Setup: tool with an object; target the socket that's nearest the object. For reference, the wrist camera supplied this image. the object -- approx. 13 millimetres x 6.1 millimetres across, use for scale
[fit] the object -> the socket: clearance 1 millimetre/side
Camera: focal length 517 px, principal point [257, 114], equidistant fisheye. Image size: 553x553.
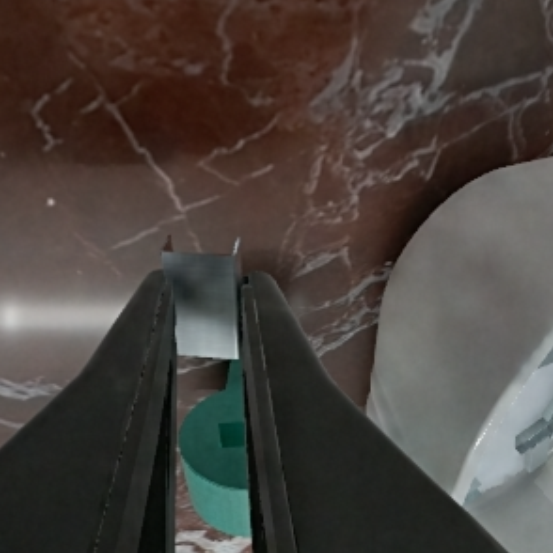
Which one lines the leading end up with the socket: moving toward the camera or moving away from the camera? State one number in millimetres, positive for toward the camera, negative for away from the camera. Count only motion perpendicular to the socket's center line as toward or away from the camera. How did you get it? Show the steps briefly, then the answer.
Leading end at [209, 346], socket at [249, 433]
Gap along the axis ≈ 34.1 mm
Pushed straight in, it lands at [221, 452]
Its miss has a component of 16.5 px toward the camera
Scale that way ≈ 3.13 px/mm
Offset = 16.5 / 3.13 = 5.3 mm
Answer: -5.3

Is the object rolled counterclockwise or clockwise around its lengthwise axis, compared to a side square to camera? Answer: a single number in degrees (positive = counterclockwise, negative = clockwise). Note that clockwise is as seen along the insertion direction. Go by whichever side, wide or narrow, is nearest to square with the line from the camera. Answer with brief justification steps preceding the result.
Across its leading end, its midline runs from [176, 344] to [242, 349]
Square to the camera, that would run from [175, 349] to [242, 343]
So it's rolled about 14° clockwise
Answer: -14

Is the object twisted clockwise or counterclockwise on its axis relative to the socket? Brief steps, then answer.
Across its leading end, its midline runs from [176, 344] to [242, 349]
Matched to the socket, that would run from [175, 347] to [242, 345]
So it's rolled about 10° clockwise
Answer: clockwise

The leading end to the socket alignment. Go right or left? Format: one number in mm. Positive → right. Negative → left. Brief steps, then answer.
Leading end at [209, 346], socket at [249, 433]
Gap along the axis ≈ 34.1 mm
Pushed straight in, it lands at [221, 452]
Its miss has a component of 29.8 px left
Scale that way ≈ 4.28 px/mm
Offset = 29.8 / 4.28 = 7.0 mm
Answer: 7.0

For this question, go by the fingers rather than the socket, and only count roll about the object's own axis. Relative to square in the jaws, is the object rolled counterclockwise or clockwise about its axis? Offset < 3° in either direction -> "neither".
clockwise

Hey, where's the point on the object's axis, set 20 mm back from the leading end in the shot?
[201, 260]

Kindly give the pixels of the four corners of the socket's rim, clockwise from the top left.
[218, 423], [279, 419], [283, 443], [218, 447]

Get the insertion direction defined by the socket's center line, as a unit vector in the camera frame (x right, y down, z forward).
[0.03, 0.96, 0.26]

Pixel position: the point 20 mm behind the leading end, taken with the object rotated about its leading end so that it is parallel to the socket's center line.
[200, 260]
